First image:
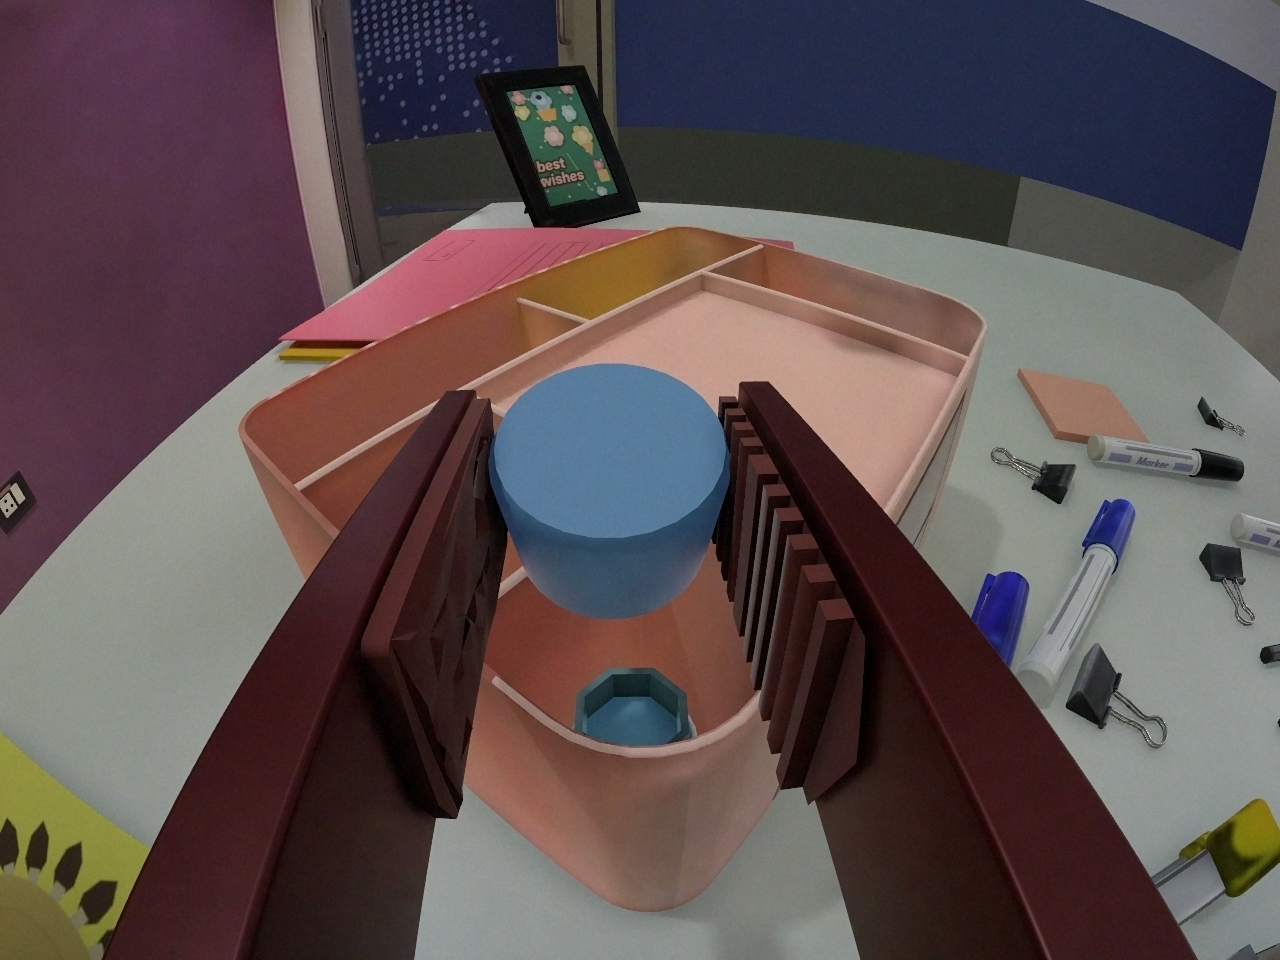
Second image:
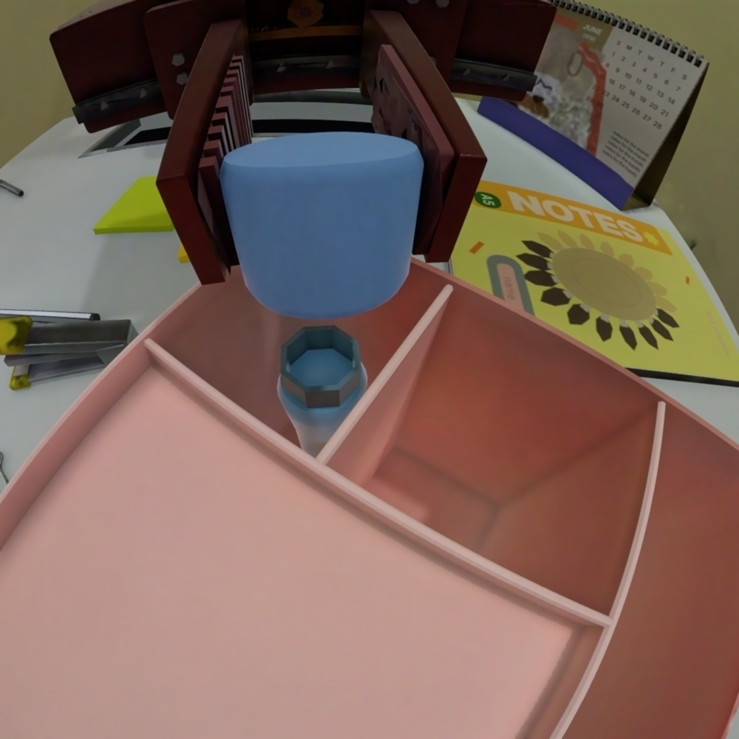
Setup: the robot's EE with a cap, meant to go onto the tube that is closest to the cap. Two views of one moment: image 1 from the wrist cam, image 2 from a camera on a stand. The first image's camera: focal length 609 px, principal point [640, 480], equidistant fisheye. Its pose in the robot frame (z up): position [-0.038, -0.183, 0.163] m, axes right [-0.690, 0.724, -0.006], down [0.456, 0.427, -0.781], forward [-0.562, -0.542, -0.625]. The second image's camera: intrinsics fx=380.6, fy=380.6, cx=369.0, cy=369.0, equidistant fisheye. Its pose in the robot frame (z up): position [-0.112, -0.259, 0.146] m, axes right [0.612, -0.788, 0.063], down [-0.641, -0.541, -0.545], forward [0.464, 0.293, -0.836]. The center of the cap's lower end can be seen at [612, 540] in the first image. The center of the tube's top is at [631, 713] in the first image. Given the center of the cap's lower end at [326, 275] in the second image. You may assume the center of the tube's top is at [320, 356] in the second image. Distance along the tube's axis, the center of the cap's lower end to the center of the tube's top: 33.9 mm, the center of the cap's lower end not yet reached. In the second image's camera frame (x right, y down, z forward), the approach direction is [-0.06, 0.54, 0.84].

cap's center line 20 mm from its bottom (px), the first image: [609, 445]
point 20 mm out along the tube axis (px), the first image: [629, 647]
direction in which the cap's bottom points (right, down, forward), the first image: [-0.02, 0.62, 0.79]
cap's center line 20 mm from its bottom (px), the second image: [320, 151]
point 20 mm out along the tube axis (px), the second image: [316, 299]
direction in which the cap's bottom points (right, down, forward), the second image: [-0.01, 0.72, 0.69]
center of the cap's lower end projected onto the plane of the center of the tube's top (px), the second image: [330, 384]
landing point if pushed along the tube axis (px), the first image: [619, 674]

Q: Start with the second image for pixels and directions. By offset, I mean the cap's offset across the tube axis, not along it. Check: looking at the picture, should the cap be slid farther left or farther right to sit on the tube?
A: Farther left

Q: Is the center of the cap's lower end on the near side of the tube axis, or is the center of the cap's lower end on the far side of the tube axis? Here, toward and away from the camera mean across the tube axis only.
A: near side

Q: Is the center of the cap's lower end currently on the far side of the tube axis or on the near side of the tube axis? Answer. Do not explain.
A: near side

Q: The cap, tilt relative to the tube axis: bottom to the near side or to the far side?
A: near side

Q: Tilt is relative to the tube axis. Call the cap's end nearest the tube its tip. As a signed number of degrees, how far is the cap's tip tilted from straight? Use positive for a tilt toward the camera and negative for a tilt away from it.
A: +13°

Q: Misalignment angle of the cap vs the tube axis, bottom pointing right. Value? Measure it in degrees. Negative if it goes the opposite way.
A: 1

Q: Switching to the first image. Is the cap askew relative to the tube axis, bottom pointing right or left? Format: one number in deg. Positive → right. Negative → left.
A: -1
